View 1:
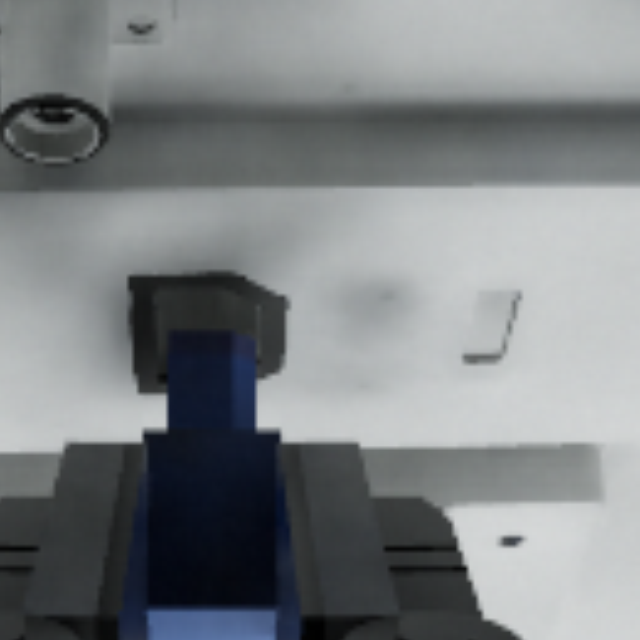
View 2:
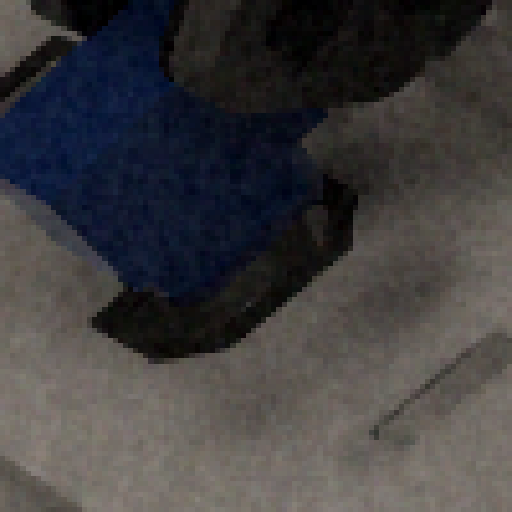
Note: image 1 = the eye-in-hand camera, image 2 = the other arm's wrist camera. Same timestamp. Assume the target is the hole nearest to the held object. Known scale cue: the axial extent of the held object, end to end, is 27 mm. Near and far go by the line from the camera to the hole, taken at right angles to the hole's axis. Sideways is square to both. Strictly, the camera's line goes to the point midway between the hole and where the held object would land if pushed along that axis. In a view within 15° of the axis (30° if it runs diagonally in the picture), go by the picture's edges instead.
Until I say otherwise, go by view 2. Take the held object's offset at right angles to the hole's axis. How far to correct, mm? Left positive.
2 mm

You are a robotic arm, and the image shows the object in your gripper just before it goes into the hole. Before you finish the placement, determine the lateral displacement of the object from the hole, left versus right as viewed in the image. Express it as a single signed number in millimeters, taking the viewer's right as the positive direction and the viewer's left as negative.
+2 mm

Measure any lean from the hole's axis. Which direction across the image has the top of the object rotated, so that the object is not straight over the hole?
Left

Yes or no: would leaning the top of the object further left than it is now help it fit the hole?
no
